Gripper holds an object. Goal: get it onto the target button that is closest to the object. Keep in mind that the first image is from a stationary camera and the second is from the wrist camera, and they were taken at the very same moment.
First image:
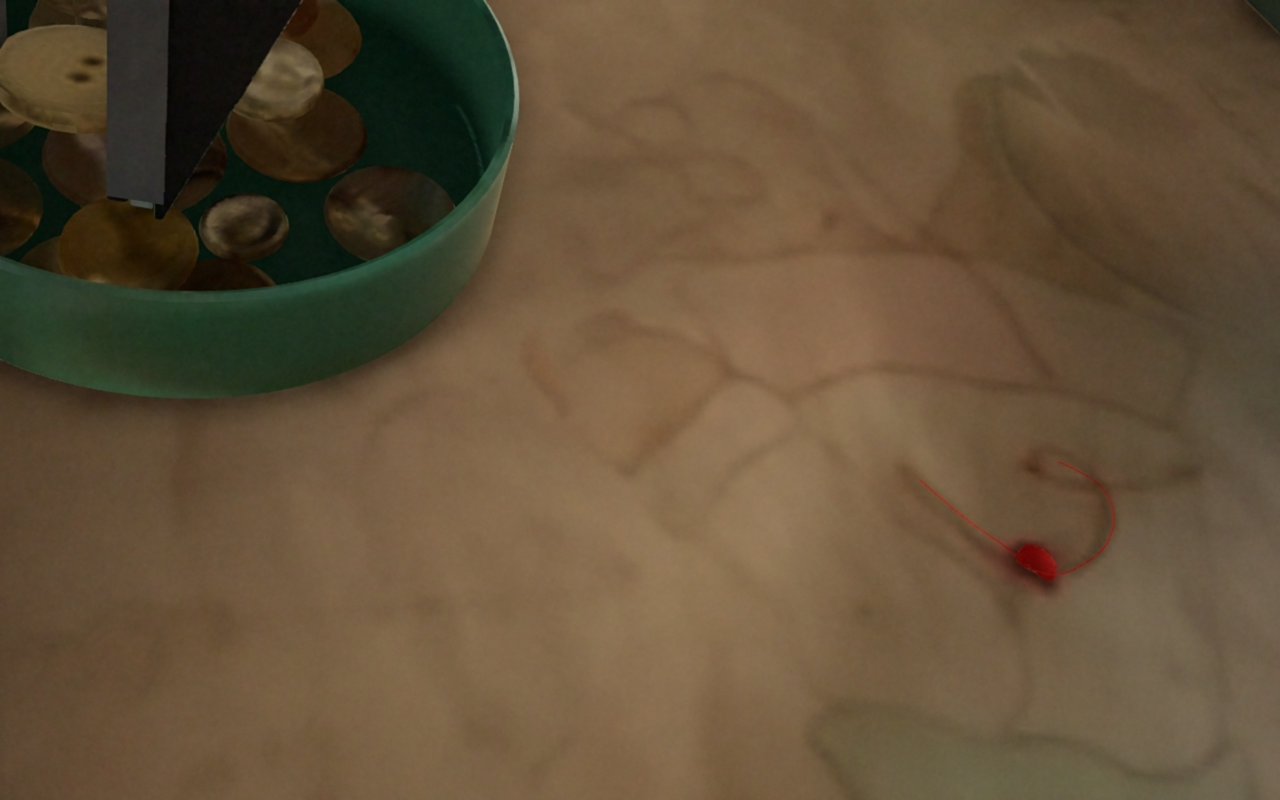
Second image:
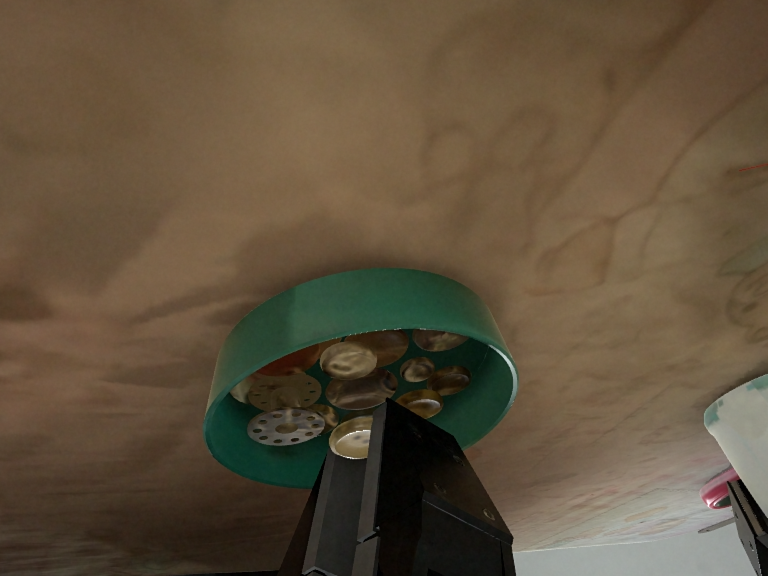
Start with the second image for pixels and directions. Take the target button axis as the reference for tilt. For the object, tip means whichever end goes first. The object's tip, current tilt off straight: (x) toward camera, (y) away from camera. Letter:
y
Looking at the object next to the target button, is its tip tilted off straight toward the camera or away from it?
Its tip is tilted off away from the camera.
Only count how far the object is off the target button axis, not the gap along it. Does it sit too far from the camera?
Yes.
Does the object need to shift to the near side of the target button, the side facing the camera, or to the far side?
near
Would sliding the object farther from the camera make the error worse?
Yes
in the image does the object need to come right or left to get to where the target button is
right
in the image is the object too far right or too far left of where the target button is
too far left
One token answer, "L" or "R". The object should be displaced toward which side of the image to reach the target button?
R
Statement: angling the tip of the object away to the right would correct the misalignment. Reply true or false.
false
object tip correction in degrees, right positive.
-4
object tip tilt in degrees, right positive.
4
